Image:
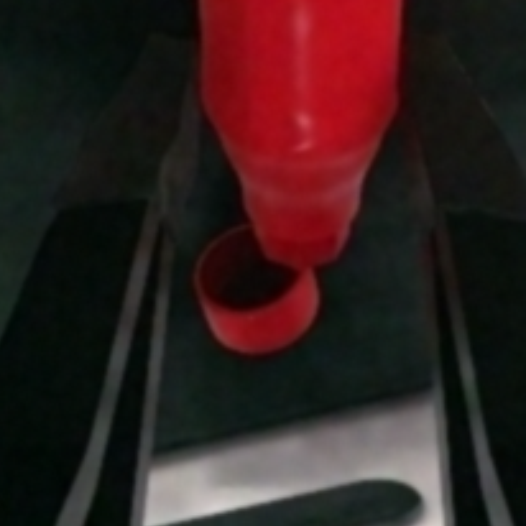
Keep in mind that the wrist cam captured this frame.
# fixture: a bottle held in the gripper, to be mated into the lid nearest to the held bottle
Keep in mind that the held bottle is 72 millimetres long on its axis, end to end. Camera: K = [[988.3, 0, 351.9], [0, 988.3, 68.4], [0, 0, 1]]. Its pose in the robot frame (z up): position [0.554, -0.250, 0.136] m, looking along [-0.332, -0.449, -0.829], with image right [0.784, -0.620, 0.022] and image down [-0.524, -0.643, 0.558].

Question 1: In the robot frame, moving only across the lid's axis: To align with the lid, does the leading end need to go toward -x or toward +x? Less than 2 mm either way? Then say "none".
-x

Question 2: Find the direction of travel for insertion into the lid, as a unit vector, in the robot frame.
[-0.50, -0.86, -0.12]

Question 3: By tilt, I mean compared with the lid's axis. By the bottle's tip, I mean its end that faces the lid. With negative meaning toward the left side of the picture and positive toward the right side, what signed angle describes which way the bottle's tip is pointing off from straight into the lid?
-10°

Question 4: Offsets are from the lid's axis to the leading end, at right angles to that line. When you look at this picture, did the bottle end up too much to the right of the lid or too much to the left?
right

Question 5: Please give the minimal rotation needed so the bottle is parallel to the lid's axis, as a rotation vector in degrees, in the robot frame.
[0, -1, 10]

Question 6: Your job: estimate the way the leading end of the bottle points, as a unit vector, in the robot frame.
[-0.64, -0.76, -0.11]
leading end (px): (302,233)
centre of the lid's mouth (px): (250,267)
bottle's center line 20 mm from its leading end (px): (301,149)
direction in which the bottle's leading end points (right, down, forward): [-0.03, 0.76, 0.65]
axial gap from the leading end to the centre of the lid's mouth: 7.2 mm
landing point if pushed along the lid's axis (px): (309,259)
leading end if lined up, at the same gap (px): (242,240)
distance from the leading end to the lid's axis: 10.3 mm
